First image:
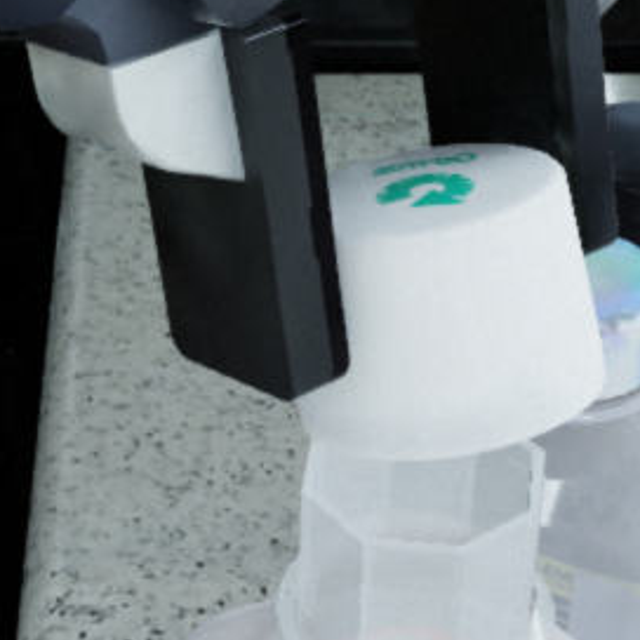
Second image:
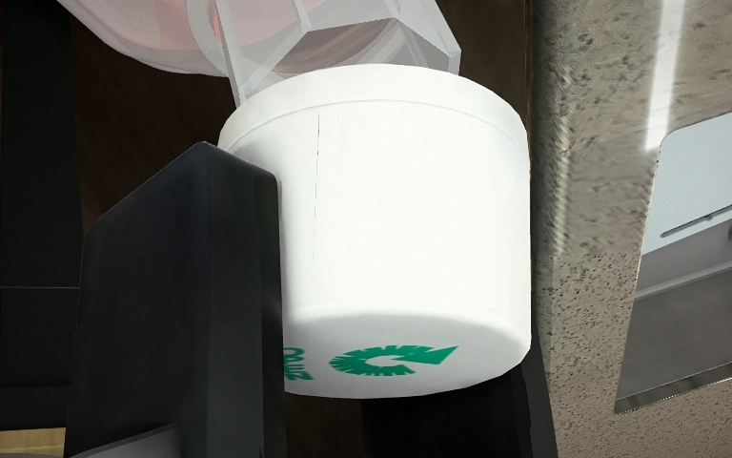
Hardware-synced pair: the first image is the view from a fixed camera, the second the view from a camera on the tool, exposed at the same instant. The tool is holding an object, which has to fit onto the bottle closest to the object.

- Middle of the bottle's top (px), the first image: (425, 471)
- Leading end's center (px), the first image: (452, 395)
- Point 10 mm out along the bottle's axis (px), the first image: (430, 399)
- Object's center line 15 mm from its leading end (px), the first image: (429, 264)
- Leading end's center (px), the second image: (371, 153)
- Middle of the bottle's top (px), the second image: (353, 104)
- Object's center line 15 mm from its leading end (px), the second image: (374, 283)
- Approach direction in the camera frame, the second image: [-0.26, -0.75, 0.61]
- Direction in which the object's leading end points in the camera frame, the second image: [-0.02, -0.91, 0.42]
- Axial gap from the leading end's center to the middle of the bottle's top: 10.4 mm
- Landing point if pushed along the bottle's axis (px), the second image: (348, 91)
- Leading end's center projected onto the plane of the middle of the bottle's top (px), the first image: (446, 469)
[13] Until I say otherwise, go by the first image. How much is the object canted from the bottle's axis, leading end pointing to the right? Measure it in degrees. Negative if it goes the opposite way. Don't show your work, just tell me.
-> +13
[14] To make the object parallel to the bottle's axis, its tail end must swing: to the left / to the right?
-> Right
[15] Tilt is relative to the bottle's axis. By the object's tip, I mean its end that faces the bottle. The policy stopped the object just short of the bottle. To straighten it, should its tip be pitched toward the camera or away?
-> Its tip should be pitched away from the camera.
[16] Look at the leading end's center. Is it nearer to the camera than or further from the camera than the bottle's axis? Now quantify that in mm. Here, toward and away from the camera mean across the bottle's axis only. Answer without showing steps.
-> 0.5 mm further
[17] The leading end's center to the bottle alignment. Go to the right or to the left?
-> Left
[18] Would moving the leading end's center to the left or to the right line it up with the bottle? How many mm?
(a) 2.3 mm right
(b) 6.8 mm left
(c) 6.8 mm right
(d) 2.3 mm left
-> d
